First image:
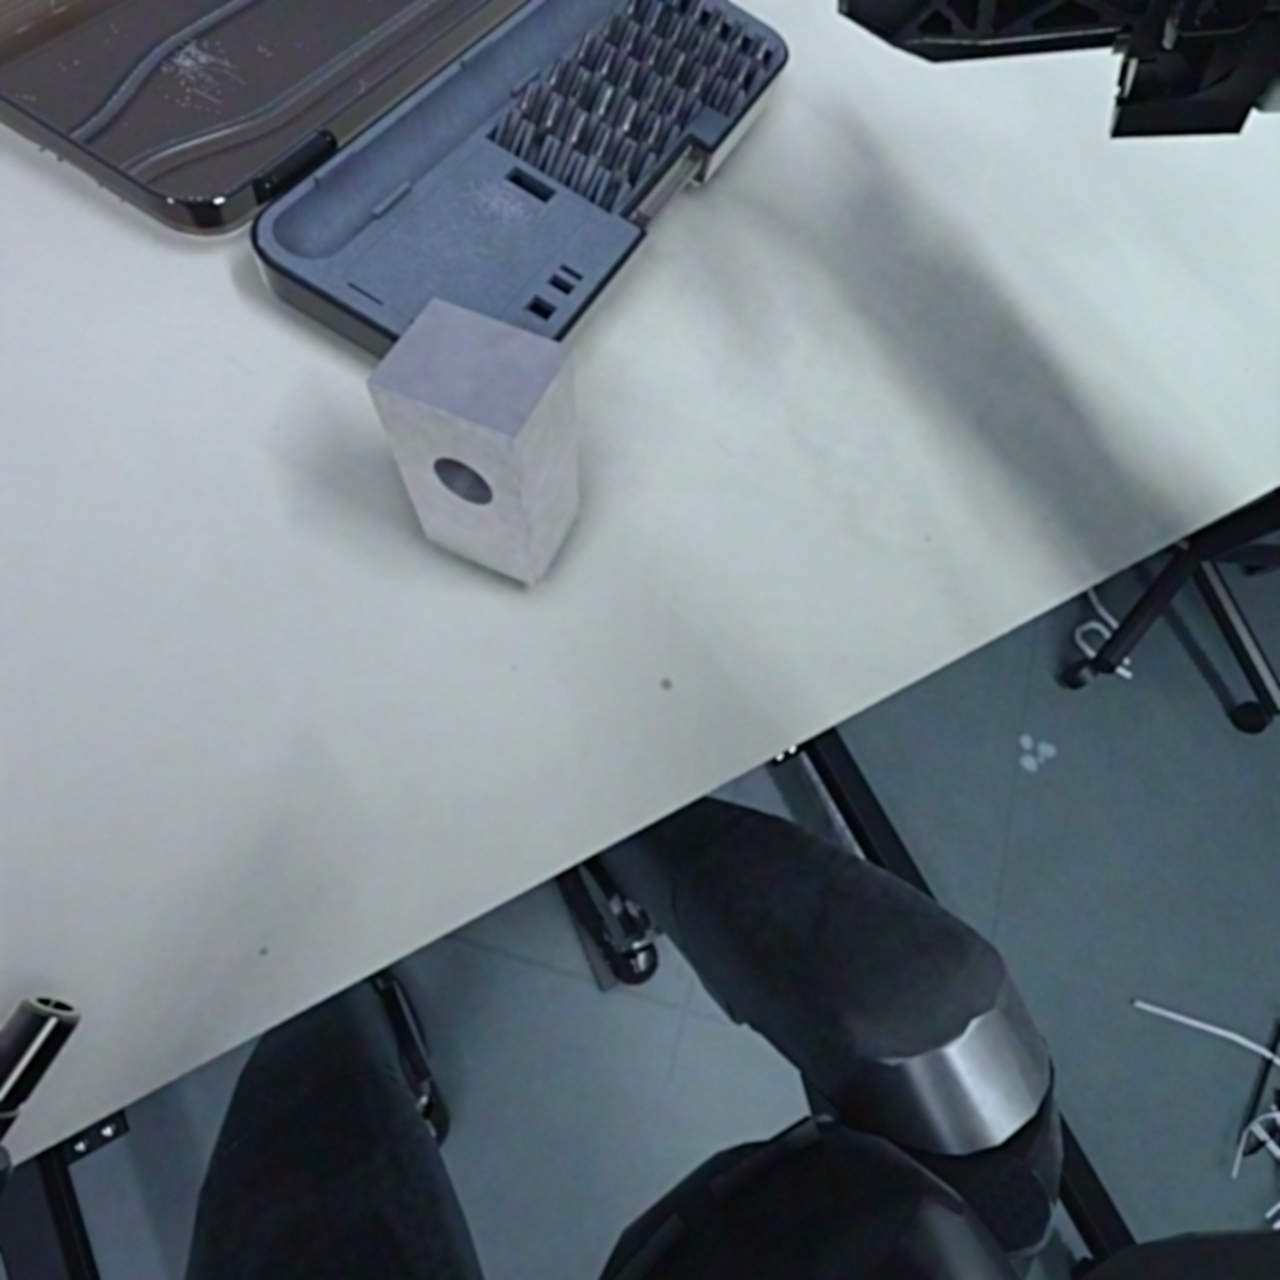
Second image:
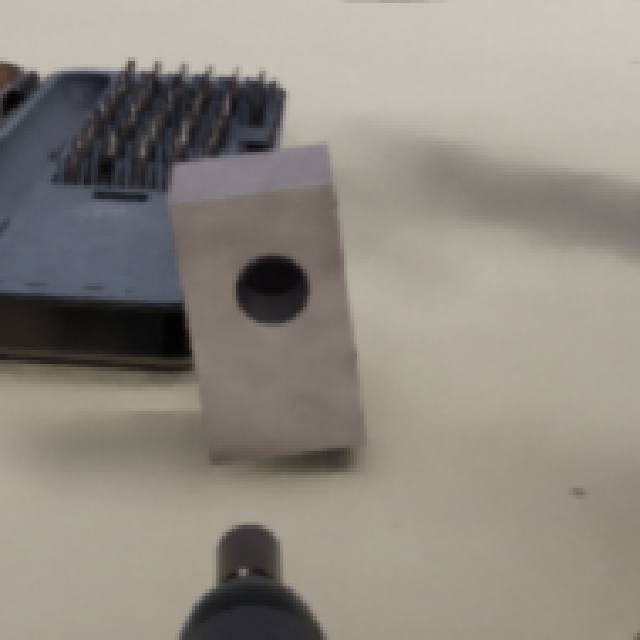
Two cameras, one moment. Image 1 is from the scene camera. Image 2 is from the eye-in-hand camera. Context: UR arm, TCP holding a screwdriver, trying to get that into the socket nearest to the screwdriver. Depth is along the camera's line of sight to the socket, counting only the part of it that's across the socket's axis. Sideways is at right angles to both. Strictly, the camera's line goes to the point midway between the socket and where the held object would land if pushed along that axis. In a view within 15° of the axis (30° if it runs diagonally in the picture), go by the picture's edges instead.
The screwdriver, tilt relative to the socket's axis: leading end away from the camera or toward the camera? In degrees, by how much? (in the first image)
away, 2°
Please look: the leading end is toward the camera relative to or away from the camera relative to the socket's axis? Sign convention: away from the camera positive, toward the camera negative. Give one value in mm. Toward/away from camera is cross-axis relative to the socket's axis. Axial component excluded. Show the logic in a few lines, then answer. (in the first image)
The first image: leading end at (55, 1004), socket at (463, 482)
The second image: leading end at (248, 552), socket at (272, 290)
Let g be the gap along the axis, d the offset away from the first image's camera, and s the offset to the right in the first image
s ≈ -6.3 mm
In the first image it looks 86.8 mm out along the axis: 0.88 g + 0.47 d + 0.01 s = 86.8
In the second image it looks 29.8 mm out along the axis: 0.37 g + 0.86 d + 0.35 s = 29.8
Solving: g = 102.4 mm, d = -6.8 mm
Answer: -6.8
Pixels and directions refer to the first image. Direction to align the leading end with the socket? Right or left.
right
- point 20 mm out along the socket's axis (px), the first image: (412, 558)
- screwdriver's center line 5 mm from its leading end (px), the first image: (26, 1046)
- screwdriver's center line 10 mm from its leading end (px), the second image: (249, 599)
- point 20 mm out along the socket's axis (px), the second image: (273, 334)
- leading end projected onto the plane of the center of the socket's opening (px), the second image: (252, 247)
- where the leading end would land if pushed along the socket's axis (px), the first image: (444, 449)
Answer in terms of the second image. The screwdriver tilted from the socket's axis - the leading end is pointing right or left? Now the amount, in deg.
left, 1°
